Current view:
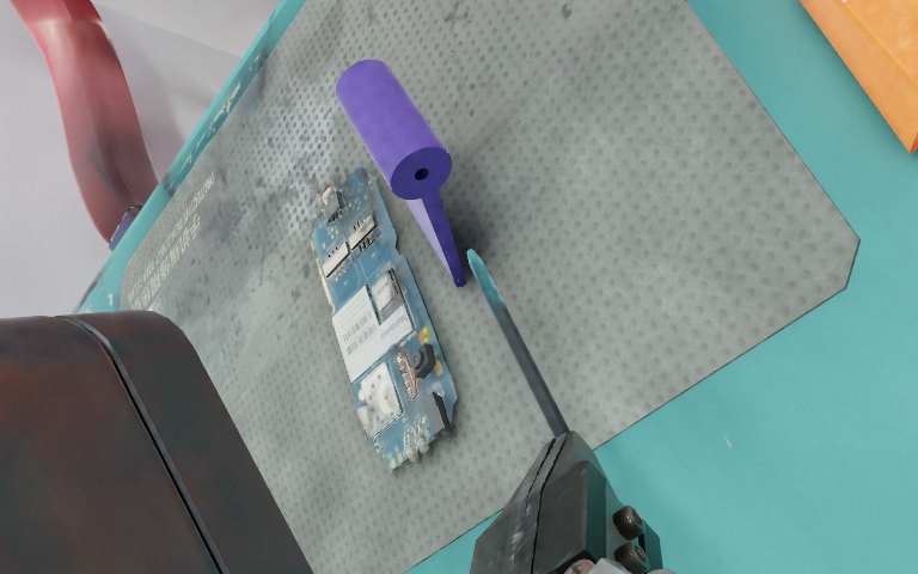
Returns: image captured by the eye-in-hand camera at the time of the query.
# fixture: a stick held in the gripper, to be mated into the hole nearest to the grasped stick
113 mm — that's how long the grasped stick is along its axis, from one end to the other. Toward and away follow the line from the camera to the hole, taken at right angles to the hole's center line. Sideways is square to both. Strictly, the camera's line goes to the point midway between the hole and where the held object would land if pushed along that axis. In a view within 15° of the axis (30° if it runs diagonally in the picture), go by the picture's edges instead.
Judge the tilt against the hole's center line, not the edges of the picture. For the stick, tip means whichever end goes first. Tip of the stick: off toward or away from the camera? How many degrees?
Away, 4°
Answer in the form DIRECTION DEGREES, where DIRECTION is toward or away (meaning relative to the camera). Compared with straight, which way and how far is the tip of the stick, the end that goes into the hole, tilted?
away 4
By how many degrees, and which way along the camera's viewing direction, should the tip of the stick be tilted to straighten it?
4° toward the camera
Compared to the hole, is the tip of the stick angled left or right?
Right.
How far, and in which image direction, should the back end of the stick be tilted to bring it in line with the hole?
5° to the right
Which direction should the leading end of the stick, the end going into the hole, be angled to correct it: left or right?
left
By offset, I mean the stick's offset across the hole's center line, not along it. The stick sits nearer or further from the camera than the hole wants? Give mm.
Further, 7.0 mm.
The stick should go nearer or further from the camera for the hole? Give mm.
Nearer, 7.0 mm.
